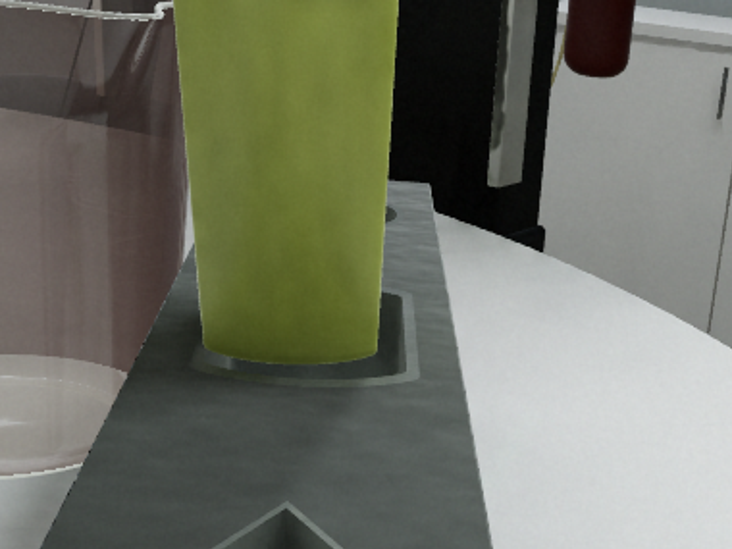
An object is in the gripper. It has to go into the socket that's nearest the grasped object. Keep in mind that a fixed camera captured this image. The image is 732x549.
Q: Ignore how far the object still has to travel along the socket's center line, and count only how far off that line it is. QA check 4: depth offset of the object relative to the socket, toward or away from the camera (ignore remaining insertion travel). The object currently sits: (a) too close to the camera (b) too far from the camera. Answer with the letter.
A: a

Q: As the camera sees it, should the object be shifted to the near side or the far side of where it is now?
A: the far side

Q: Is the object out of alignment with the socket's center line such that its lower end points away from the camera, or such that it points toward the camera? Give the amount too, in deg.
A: Away, 2°

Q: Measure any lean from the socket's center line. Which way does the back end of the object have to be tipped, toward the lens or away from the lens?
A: Away from the lens

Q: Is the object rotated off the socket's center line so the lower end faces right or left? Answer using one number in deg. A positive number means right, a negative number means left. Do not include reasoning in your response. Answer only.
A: +1

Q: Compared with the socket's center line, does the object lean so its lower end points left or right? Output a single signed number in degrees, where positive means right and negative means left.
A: +1
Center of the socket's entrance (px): (312, 326)
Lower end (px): (295, 323)
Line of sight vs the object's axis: 70°
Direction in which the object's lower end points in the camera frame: [-0.09, 0.90, 0.43]
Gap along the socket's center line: 1 mm
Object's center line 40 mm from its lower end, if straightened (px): (302, 21)
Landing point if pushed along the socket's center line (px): (295, 331)
